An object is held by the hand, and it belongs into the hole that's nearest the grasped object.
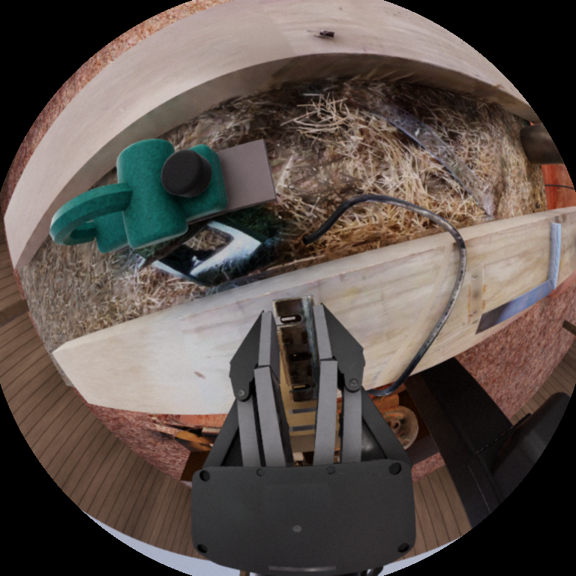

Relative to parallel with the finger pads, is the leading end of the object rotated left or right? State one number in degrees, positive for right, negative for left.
0

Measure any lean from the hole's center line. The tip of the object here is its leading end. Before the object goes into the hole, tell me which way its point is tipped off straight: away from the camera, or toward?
Toward

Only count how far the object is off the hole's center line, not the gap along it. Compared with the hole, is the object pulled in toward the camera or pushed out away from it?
Pushed out

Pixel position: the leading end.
(308, 400)

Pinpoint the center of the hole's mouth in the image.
(310, 409)

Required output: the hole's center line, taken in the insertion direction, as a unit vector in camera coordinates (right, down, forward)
[0.15, 0.94, 0.30]

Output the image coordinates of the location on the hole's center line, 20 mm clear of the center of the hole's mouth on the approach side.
(307, 393)

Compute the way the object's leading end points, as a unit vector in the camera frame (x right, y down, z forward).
[0.15, 0.98, 0.13]

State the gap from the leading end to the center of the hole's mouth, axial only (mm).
8.8 mm

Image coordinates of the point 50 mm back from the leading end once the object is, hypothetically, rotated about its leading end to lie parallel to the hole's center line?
(300, 349)

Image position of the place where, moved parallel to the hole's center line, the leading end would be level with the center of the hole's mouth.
(309, 407)
